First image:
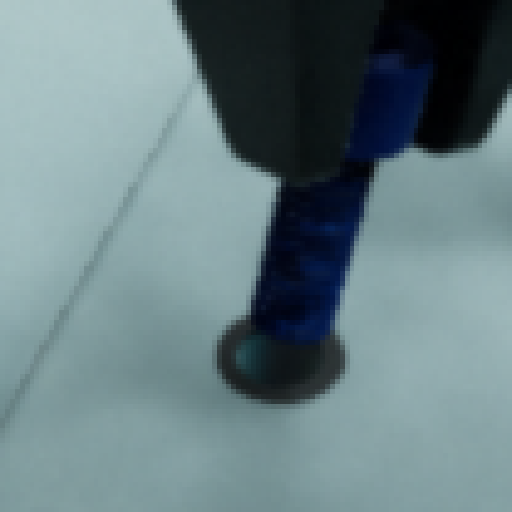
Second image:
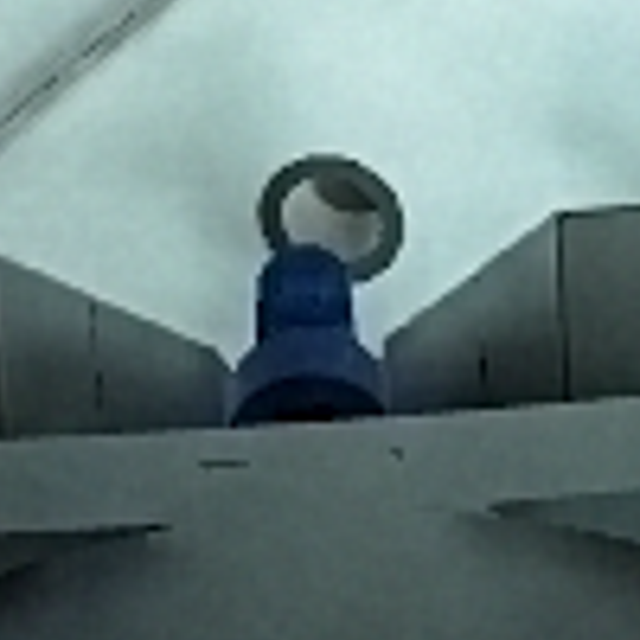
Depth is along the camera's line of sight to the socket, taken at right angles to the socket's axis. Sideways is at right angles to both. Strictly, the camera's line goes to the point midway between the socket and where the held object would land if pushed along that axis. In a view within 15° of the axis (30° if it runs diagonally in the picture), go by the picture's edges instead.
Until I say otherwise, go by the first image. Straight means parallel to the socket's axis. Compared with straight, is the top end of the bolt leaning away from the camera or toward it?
Away
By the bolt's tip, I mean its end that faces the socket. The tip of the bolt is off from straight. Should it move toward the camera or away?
away
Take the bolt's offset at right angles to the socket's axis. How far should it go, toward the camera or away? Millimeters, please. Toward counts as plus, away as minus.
-2.7 mm
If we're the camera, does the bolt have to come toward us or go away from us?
away from us
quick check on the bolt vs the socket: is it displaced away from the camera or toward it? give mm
toward the camera, 2.7 mm
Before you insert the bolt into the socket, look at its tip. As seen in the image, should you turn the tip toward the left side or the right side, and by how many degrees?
The right side, 8 degrees
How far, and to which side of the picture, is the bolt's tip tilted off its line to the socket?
8° to the left
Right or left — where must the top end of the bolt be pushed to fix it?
It must be pushed to the left.
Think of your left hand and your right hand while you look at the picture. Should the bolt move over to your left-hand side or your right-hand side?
It should move over to the left-hand side.
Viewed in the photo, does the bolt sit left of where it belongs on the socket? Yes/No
No
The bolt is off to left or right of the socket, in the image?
Right
